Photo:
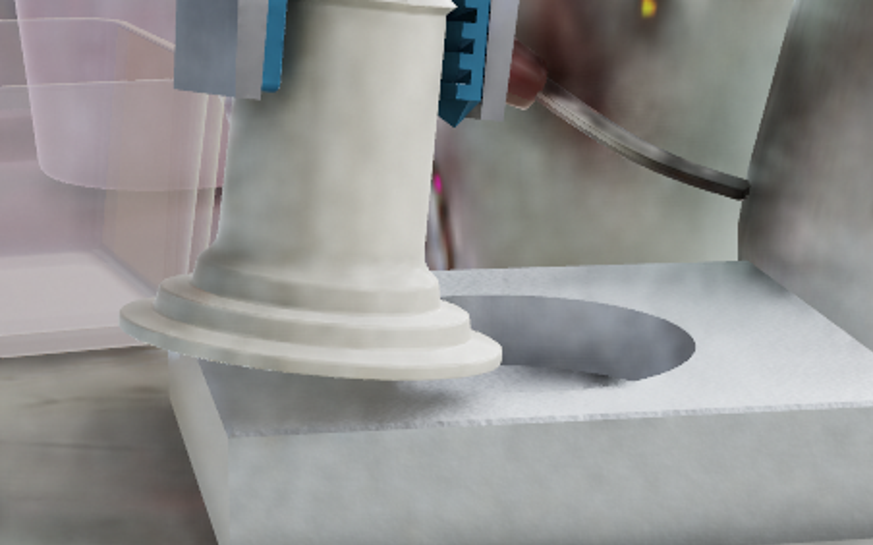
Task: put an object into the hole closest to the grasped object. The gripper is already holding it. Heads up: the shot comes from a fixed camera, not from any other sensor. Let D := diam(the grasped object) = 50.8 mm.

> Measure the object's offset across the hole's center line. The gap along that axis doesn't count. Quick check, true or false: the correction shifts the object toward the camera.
False
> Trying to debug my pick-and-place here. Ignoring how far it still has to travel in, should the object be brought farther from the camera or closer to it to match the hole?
Farther
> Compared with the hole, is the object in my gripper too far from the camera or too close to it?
It's too close to the camera.
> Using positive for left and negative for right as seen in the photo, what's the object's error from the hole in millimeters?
+26.8 mm
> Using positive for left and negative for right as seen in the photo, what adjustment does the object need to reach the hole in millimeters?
-26.8 mm
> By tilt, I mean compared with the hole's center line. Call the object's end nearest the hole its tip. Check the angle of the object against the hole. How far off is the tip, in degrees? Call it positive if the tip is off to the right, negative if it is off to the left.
-6°
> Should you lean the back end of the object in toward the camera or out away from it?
toward
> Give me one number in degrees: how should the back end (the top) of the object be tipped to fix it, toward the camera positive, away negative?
+6°
